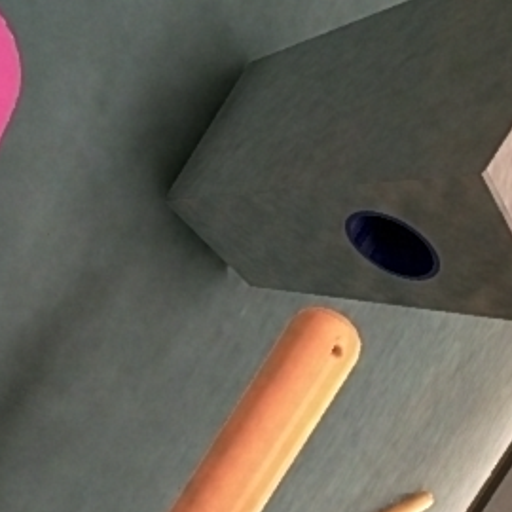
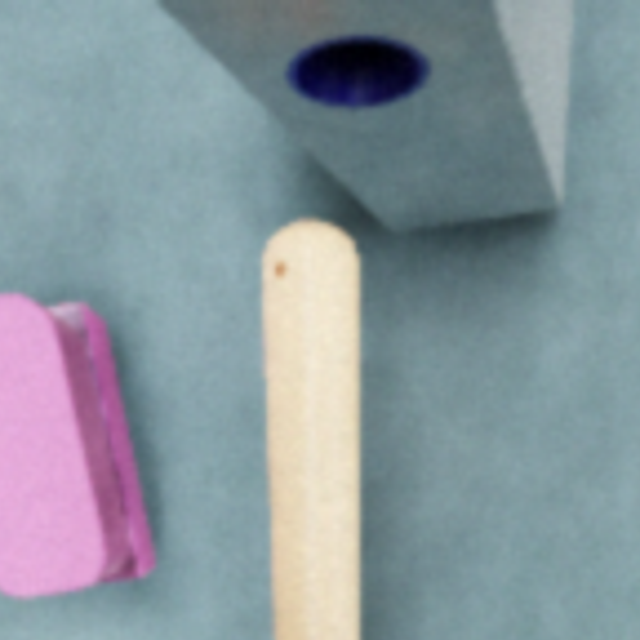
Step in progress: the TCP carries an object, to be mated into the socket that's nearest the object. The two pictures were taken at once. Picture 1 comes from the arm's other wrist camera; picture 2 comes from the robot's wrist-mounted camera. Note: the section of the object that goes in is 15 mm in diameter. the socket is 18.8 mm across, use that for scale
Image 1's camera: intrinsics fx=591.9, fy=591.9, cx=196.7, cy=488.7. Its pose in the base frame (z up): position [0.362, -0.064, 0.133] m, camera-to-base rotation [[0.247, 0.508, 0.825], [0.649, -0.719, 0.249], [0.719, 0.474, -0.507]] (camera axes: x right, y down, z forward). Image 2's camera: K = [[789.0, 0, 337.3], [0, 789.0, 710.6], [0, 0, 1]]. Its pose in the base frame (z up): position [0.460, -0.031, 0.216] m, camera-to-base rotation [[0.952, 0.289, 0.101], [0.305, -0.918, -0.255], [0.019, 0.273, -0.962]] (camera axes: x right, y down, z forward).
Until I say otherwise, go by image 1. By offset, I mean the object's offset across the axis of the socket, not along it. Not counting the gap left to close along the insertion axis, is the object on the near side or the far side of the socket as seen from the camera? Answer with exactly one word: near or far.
near

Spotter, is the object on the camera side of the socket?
Yes

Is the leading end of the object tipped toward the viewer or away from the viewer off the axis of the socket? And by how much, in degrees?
0 deg

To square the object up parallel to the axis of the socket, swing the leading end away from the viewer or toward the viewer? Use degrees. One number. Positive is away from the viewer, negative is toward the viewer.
0
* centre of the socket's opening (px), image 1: (391, 247)
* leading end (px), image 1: (337, 317)
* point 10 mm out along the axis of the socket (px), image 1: (364, 289)
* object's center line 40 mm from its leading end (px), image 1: (226, 493)
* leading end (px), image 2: (309, 225)
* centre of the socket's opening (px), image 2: (358, 75)
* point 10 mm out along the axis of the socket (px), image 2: (358, 152)
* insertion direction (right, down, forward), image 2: [-0.01, -0.96, -0.27]
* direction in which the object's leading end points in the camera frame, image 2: [-0.01, -0.96, -0.27]
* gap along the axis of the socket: 21 mm
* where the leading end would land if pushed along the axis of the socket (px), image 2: (306, 67)
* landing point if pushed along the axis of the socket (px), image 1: (395, 226)
